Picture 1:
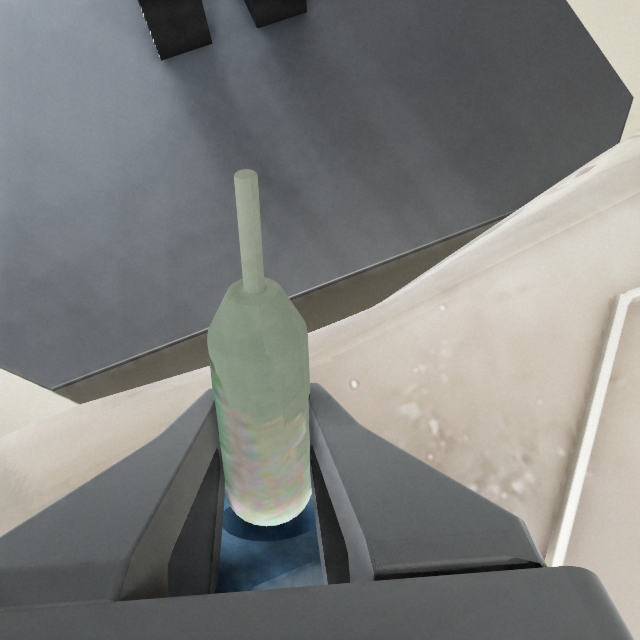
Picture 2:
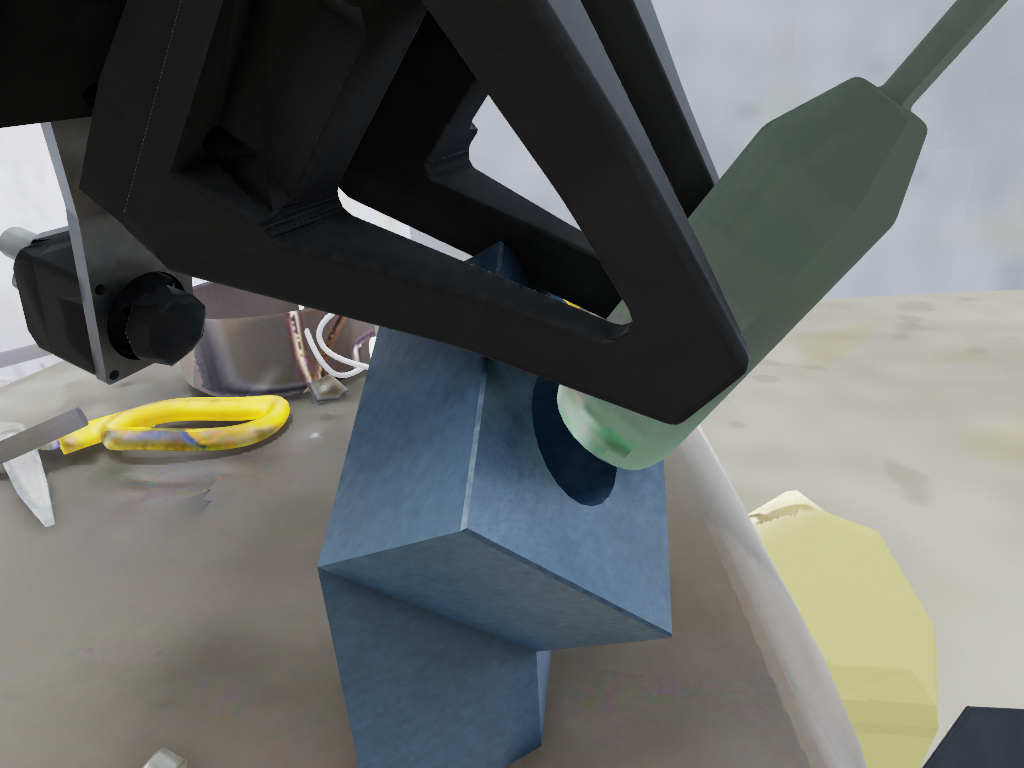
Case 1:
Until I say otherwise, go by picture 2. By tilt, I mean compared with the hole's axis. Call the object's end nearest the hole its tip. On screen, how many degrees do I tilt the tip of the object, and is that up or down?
25°, up
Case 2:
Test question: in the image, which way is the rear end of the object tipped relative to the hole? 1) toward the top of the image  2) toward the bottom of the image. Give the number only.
1
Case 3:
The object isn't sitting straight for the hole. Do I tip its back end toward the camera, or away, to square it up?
Away
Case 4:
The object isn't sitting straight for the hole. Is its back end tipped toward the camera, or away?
Toward
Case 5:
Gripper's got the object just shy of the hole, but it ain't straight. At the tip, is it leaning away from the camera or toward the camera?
Away
